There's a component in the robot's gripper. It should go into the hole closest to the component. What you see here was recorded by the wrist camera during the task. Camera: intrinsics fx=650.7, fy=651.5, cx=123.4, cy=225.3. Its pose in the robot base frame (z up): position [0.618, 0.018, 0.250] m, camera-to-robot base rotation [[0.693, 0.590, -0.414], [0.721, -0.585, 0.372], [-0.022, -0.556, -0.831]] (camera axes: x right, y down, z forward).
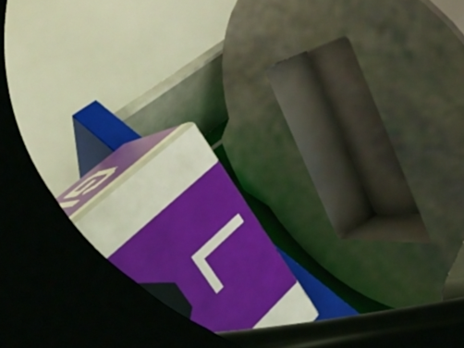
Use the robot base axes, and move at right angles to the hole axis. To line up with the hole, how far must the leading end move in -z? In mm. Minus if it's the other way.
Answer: 0.7
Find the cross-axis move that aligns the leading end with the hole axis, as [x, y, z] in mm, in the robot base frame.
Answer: [-0.2, 0.0, -0.7]
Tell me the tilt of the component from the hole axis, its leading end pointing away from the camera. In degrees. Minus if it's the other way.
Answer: 2
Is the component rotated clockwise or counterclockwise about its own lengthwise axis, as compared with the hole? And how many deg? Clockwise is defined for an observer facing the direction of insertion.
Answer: 1° clockwise
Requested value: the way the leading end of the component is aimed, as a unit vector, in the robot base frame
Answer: [-0.01, 1.00, 0.04]
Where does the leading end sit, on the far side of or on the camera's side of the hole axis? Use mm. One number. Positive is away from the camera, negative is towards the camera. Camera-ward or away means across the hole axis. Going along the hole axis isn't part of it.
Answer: -0.8
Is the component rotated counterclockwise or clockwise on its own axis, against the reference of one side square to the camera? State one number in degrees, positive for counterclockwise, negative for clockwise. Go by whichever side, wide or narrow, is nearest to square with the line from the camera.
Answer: -20
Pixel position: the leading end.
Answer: (217, 223)
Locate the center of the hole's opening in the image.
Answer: (341, 149)
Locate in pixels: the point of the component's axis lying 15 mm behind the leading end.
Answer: (184, 254)
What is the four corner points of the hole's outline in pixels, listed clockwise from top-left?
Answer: (263, 67), (347, 34), (432, 243), (337, 238)
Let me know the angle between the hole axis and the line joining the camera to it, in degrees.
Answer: 54
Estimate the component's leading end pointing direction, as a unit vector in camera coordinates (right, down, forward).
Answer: [0.71, -0.61, 0.34]
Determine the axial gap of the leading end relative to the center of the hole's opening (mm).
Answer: 52.4
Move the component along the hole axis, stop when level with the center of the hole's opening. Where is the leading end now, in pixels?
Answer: (342, 148)
